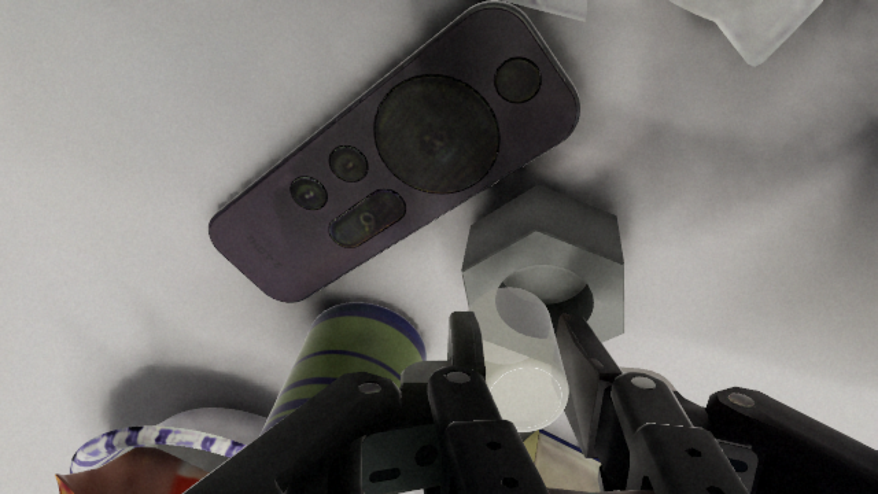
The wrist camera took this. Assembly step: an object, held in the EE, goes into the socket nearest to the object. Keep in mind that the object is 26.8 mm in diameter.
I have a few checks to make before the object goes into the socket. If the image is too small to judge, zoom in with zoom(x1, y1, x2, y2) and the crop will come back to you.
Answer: zoom(350, 230, 610, 490)
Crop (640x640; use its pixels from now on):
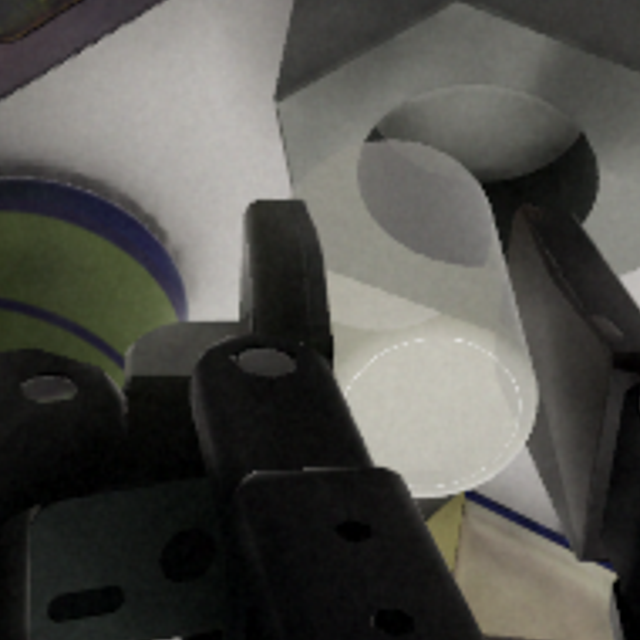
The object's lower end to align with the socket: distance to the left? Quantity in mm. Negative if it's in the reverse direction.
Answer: -11
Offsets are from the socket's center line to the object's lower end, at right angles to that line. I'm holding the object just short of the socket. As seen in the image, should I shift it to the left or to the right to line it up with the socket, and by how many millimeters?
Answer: To the right, 11 mm
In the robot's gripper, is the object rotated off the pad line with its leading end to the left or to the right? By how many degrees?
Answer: 0°
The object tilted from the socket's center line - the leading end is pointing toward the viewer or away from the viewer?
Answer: Away
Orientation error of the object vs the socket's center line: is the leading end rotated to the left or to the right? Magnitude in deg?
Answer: Left, 11°
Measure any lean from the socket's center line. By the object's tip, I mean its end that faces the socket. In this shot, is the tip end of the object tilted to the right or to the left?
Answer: It's tilted to the left.
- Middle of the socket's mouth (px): (476, 180)
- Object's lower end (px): (385, 237)
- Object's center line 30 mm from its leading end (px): (423, 382)
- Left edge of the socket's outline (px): (357, 171)
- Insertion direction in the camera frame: [0.16, -0.58, 0.80]
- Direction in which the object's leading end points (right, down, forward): [-0.03, -0.38, 0.93]
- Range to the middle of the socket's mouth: 19.1 cm
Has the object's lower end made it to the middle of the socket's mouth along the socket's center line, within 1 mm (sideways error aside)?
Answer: No
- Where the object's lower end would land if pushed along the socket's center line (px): (391, 173)
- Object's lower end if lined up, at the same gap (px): (474, 244)
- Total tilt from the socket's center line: 17°
